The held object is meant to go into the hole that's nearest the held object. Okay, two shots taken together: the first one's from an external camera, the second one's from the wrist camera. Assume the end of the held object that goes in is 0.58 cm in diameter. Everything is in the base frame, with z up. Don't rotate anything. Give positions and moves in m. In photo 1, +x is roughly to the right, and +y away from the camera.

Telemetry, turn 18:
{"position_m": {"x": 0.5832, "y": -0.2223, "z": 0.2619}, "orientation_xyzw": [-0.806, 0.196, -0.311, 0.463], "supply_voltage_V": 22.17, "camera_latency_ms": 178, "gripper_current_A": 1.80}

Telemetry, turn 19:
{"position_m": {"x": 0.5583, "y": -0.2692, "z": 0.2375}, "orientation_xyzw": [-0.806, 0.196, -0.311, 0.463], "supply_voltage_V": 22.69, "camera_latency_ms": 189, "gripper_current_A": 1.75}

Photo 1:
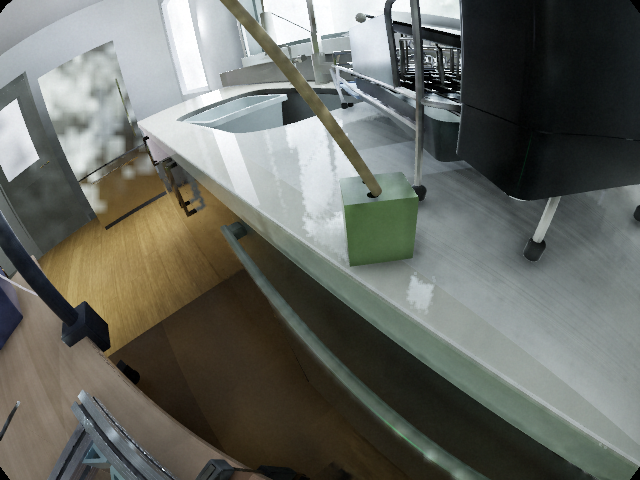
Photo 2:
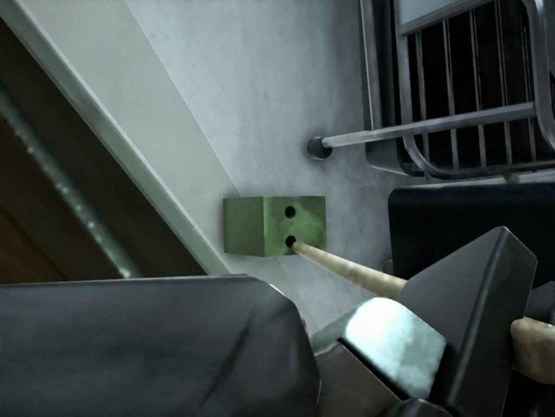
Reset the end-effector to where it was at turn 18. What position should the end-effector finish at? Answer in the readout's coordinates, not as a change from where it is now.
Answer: {"x": 0.5832, "y": -0.2223, "z": 0.2619}
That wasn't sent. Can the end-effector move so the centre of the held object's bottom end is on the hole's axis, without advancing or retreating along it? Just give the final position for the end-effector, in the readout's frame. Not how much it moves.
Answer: {"x": 0.5555, "y": -0.2670, "z": 0.2375}
